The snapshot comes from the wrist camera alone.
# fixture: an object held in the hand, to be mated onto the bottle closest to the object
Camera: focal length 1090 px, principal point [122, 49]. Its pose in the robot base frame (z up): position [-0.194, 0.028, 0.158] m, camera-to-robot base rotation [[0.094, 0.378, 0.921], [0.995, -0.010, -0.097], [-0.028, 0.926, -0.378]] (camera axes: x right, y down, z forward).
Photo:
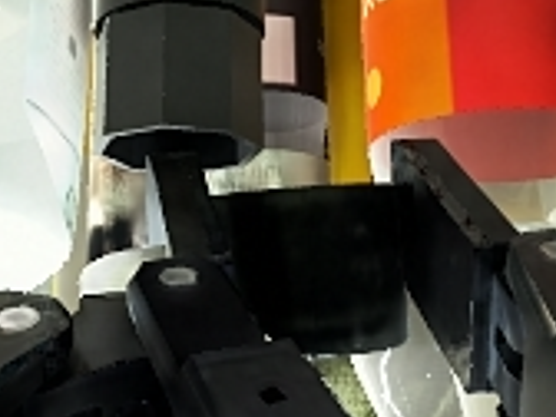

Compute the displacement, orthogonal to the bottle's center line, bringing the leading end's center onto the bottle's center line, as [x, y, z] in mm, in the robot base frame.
[3.3, -17.8, 0.0]
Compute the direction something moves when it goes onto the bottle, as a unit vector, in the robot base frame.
[0.00, 0.00, -1.00]
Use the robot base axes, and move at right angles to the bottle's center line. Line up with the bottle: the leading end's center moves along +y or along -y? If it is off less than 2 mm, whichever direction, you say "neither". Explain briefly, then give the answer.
Move right ≈ -17.8 mm, along [0.00, 1.00, 0.00]
Move to the far side ≈ 3.3 mm, along [1.00, 0.00, 0.00]
y: -17.8 × 1.0 + 3.3 × 0.0 = -17.8 mm
So: -y
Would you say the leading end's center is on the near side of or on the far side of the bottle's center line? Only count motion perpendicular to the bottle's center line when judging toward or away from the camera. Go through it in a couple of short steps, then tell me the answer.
Leading end at [287, 191], bottle at [176, 151]
Gap along the axis ≈ 7.6 mm
Pushed straight on, it lands at [286, 145]
Its miss has a component of 6.0 px to the near side
Scale that way ≈ 1.81 px/mm
Offset = 6.0 / 1.81 = 3.3 mm
So: Near side
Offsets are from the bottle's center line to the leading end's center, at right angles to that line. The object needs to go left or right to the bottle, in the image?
Left
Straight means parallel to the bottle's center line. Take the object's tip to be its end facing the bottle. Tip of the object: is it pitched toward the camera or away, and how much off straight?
Toward, 12°
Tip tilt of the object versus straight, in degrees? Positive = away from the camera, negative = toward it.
-12°
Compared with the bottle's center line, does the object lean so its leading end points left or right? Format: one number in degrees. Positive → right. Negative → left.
-5
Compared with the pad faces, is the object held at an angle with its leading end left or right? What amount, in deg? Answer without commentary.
Left, 1°
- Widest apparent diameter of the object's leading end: 211 px
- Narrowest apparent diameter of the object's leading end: 8 px
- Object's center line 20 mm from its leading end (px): [301, 321]
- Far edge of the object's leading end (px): [281, 195]
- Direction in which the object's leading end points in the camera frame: [-0.08, -0.98, 0.18]
